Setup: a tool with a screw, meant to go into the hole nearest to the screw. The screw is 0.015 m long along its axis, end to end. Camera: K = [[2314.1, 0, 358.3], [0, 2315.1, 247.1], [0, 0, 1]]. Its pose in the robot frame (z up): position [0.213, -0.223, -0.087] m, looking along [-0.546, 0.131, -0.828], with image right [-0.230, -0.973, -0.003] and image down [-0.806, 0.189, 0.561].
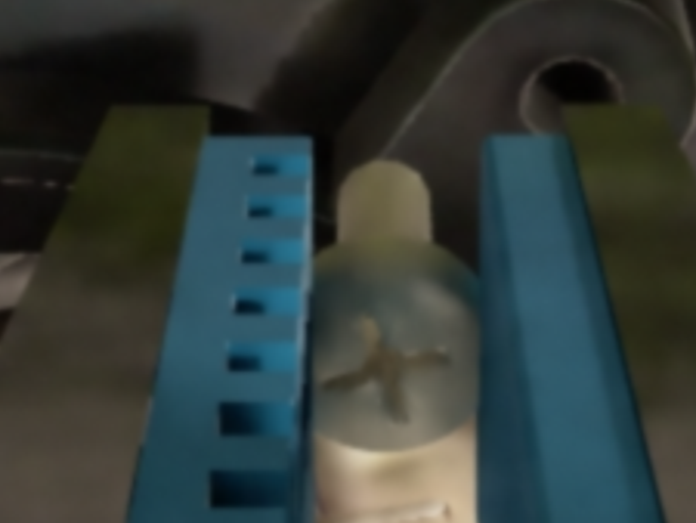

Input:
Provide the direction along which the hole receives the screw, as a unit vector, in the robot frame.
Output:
[0.00, 0.00, -1.00]
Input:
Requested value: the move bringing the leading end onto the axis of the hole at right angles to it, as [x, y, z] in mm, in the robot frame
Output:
[-1.9, -8.4, 0.0]
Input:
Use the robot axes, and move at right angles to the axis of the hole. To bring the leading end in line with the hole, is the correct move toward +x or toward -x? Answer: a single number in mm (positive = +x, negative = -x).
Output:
-2
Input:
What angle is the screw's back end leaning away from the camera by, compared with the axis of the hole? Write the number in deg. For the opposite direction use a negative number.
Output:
-8
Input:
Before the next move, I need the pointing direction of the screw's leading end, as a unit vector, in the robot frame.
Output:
[-0.14, 0.03, -0.99]
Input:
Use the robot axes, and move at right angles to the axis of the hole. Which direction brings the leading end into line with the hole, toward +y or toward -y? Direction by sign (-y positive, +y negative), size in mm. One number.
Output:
8
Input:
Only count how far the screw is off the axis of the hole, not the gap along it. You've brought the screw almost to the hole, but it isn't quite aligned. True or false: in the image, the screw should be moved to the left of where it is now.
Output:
False
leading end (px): (383, 198)
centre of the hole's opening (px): (571, 102)
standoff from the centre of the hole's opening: 8 mm
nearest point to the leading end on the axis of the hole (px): (584, 196)
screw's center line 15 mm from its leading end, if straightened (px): (386, 415)
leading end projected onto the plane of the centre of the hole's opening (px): (382, 104)
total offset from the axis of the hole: 9 mm
